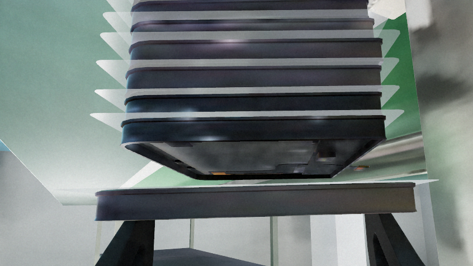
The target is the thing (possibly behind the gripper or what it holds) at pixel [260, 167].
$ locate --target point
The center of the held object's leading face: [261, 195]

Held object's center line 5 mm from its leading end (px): [261, 207]
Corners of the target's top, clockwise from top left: [106, 143], [390, 137], [332, 178], [196, 181]
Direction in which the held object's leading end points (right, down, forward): [-0.03, -0.98, 0.22]
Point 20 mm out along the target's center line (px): [260, 208]
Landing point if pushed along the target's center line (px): [260, 162]
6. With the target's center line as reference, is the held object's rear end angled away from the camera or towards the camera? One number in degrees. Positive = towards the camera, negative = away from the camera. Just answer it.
-1
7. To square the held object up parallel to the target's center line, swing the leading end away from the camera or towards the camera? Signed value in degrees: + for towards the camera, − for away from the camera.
-1
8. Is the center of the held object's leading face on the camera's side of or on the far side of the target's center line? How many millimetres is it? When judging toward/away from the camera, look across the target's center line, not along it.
Unclear from this view: probably between 18.0 mm to the camera's side and 3.0 mm to the camera's side. A closer look or another angle would help.
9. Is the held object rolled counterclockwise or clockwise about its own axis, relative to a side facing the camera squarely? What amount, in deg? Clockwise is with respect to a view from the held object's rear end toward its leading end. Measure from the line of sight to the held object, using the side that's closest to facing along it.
Counterclockwise, 2°
